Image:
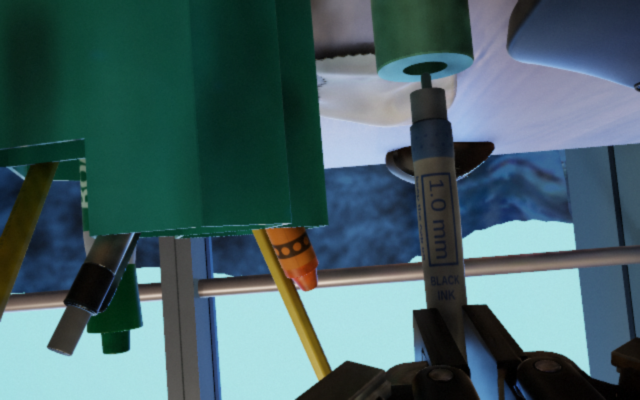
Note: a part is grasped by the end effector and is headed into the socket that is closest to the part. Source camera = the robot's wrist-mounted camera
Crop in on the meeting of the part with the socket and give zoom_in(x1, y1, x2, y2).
zoom_in(310, 30, 500, 220)
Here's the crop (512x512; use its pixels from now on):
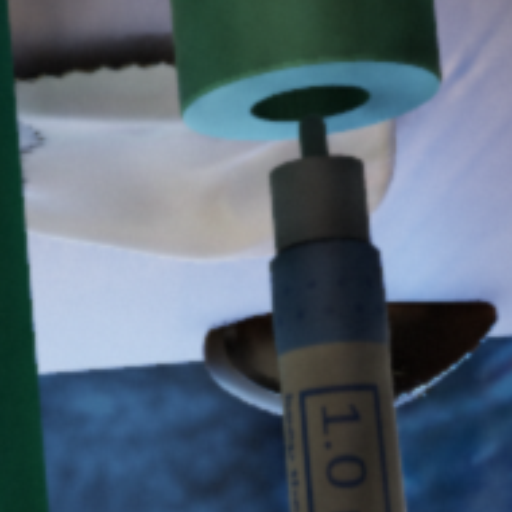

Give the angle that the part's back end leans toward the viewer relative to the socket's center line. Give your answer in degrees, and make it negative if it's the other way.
4

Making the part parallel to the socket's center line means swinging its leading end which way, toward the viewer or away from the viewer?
Toward

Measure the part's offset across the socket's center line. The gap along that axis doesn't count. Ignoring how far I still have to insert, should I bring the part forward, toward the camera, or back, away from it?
I should bring it back.

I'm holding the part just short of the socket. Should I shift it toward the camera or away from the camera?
I should shift it away from the camera.
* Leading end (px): (310, 114)
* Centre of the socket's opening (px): (309, 104)
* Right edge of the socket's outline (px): (370, 95)
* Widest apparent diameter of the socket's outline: 121 px
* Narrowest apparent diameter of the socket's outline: 33 px
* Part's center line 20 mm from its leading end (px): (326, 289)
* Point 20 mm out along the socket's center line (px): (326, 278)
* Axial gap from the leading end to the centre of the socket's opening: 2.0 mm
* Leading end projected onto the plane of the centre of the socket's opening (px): (309, 96)
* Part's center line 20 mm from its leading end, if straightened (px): (328, 292)
